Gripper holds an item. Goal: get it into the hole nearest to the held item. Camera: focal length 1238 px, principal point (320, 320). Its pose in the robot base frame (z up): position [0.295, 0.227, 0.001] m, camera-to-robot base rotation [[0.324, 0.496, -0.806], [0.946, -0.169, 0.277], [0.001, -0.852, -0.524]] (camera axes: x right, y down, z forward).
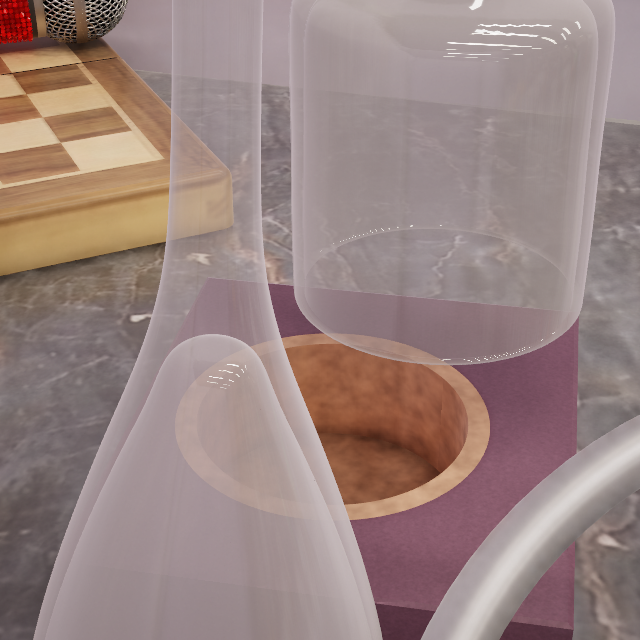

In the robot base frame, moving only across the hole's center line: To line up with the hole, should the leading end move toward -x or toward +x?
-x

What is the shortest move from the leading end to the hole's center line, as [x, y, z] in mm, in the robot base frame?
[-11.7, -21.9, 0.0]
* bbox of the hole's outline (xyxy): [196, 343, 467, 504]
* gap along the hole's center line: 40.1 mm

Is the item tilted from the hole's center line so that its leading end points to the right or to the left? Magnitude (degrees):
0°

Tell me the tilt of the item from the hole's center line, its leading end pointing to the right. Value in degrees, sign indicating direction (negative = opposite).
0
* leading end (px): (437, 289)

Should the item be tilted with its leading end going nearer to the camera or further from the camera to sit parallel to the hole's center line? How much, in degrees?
further, 1°
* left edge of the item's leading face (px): (294, 286)

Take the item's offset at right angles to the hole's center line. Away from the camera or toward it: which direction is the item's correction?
Away from the camera.
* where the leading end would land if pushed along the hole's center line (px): (429, 426)
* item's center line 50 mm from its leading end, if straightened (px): (448, 89)
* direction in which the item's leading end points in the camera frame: [0.00, 0.86, 0.51]

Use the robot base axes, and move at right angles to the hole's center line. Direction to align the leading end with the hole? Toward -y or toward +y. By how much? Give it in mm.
-y, 21.9 mm
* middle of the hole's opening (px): (332, 416)

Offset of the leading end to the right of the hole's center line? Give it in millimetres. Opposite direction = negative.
24.7

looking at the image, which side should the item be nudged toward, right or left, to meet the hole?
left

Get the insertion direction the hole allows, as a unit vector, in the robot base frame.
[0.00, 0.00, -1.00]
